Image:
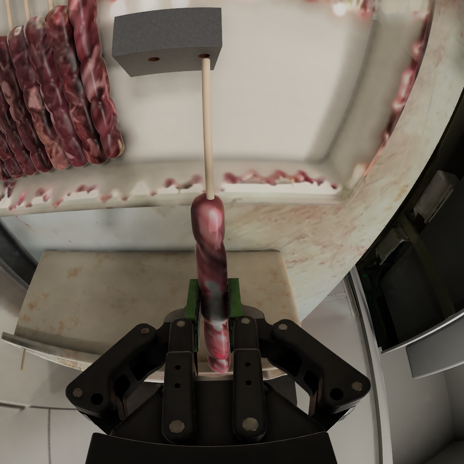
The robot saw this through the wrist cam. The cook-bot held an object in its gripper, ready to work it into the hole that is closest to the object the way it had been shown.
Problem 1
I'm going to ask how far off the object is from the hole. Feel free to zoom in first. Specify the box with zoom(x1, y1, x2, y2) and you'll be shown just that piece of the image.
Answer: zoom(170, 10, 270, 110)
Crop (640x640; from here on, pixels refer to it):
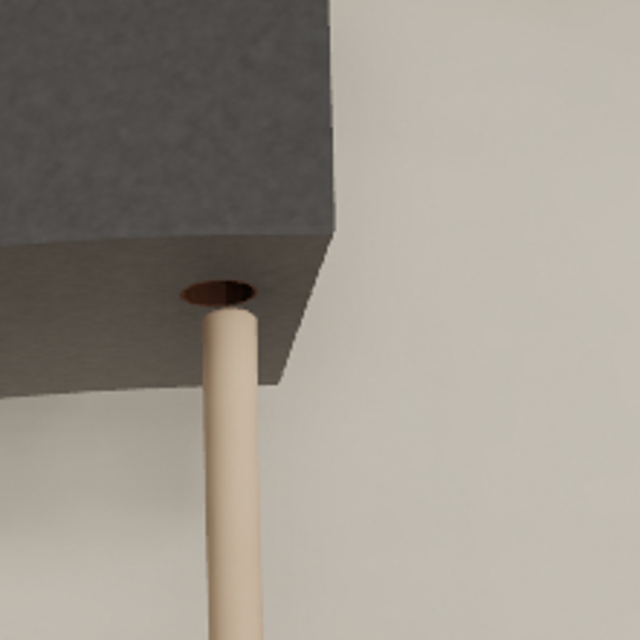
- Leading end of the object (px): (229, 315)
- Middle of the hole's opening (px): (219, 293)
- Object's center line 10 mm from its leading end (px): (230, 430)
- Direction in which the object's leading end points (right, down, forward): [-0.02, -0.92, -0.38]
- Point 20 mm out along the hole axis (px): (224, 521)
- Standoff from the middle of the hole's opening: 0.28 cm
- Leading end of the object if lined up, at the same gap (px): (219, 324)
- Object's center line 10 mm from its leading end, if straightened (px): (231, 429)
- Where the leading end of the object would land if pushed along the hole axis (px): (228, 283)

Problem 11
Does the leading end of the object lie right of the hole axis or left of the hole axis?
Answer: Right

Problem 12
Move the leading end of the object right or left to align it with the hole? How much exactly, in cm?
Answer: 0.07 cm left

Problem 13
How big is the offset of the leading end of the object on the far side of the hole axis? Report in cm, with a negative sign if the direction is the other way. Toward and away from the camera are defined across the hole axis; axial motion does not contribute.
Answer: -0.21
